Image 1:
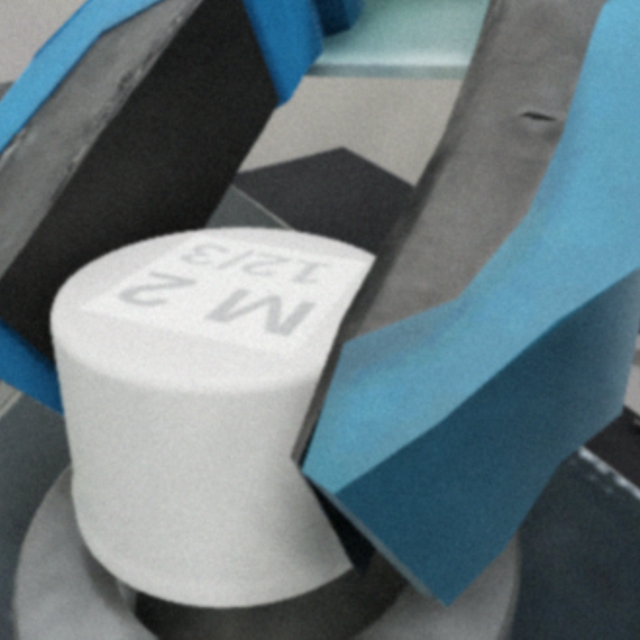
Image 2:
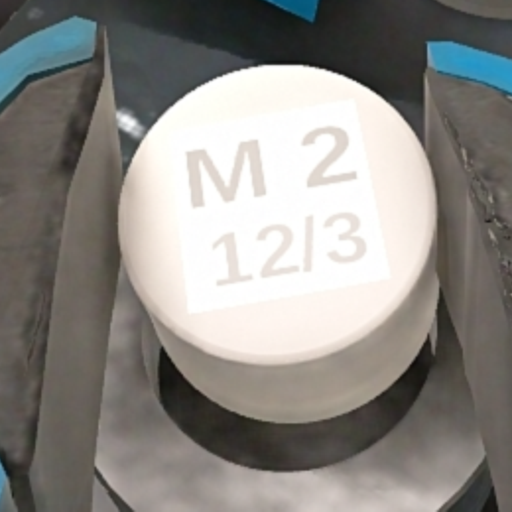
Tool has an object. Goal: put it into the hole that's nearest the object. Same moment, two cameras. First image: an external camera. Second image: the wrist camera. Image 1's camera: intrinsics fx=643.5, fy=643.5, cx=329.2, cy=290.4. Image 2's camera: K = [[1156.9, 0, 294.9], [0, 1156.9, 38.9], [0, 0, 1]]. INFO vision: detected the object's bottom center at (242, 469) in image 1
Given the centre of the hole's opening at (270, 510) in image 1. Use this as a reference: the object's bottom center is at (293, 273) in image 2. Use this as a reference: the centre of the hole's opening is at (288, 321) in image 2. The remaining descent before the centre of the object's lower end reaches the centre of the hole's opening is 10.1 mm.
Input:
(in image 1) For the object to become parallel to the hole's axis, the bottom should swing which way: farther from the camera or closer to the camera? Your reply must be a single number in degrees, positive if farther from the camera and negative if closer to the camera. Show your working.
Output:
Bottom at (242, 469)
20 mm back along its center line: (238, 337)
If it were straight, that would be at (223, 346)
The difference has a component of 7.6 px farther from the camera
At about 4.88 px/mm, that's 7.6 / 4.88 = 1.6 mm
Its top leans asin(1.6 / 20) = 5° that way, so its bottom points closer to the camera
Answer: +5
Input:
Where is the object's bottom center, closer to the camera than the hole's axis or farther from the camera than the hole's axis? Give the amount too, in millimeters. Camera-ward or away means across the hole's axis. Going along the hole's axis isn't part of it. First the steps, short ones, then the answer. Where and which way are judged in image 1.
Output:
Image 1: bottom at (242, 469), hole at (270, 510)
Image 2: bottom at (293, 273), hole at (288, 321)
Let g be the gap along the axis, d the offset away from image 1's camera, and s the offset to the right in image 1
s ≈ -2.9 mm
In image 1 it looks 5.6 mm out along the axis: 0.65 g + 0.76 d + 0.02 s = 5.6
In image 2 it looks 6.4 mm out along the axis: 0.4 g - 0.79 d - 0.47 s = 6.4
Solving: g = 10.2 mm, d = -1.2 mm
Answer: 1.2 mm closer
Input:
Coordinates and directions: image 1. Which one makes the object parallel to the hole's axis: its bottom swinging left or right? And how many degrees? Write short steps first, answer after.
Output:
Bottom at (242, 469)
20 mm back along its center line: (238, 337)
If it were straight, that would be at (223, 346)
The difference has a component of 15.8 px right
At about 8.66 px/mm, that's 15.8 / 8.66 = 1.8 mm
Its top leans asin(1.8 / 20) = 5° that way, so its bottom points left
Answer: 5° right
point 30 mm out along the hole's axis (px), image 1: (247, 337)
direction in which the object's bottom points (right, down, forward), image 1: [-0.03, 0.90, 0.43]
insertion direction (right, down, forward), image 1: [0.04, 0.86, 0.52]
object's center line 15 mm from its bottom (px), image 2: (284, 236)
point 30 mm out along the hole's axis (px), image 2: (272, 226)
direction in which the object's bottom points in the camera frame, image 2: [0.08, 0.50, 0.86]
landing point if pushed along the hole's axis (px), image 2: (297, 303)
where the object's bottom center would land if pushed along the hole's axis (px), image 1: (251, 521)
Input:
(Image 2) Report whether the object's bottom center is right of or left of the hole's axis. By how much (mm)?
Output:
1.8 mm right
